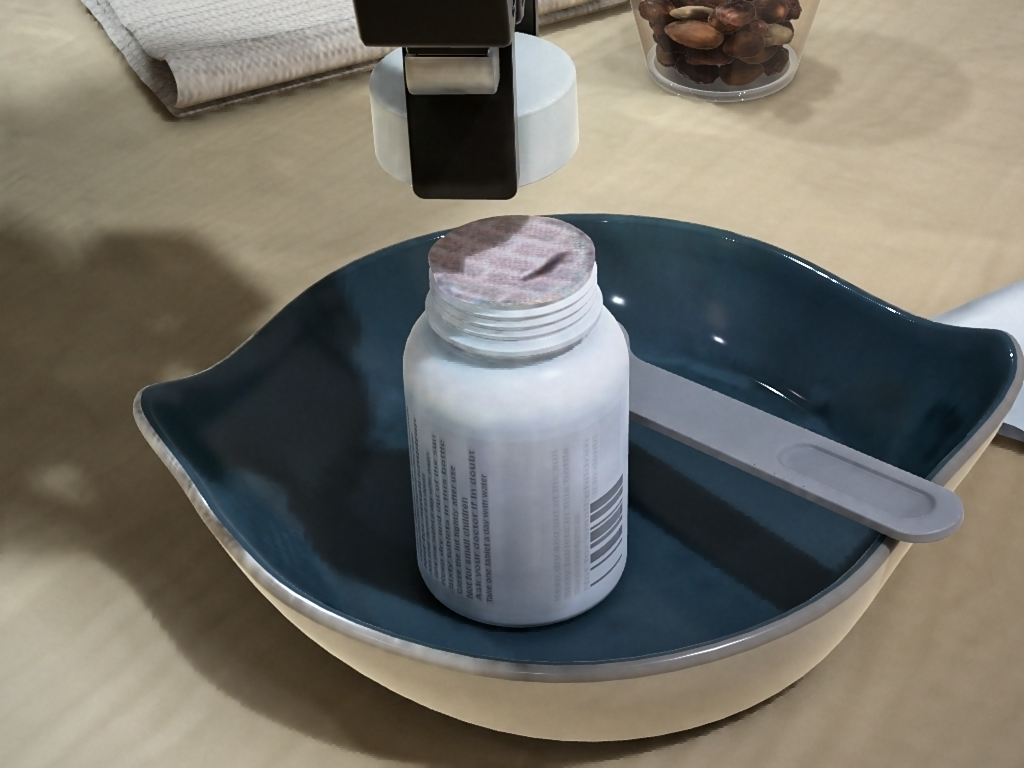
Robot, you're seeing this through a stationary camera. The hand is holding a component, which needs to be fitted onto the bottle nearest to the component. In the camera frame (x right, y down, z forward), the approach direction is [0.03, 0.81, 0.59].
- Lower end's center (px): (476, 143)
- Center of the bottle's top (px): (511, 256)
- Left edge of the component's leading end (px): (375, 149)
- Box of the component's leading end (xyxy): [375, 96, 578, 195]
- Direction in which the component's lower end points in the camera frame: [0.05, 0.81, 0.59]
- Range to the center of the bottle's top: 39.4 cm
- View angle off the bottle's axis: 58°
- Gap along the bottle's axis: 19.1 mm
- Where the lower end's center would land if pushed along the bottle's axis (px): (480, 219)
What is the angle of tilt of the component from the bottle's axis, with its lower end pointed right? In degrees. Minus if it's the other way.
1
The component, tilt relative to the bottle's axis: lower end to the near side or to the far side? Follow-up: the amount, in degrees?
0°
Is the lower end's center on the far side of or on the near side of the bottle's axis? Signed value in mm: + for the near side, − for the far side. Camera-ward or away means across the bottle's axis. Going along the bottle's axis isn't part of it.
-15.9
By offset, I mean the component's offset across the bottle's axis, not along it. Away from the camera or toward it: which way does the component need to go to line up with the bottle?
toward
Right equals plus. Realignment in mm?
6.3 mm
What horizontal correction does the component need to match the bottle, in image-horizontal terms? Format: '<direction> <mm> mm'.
right 6.3 mm
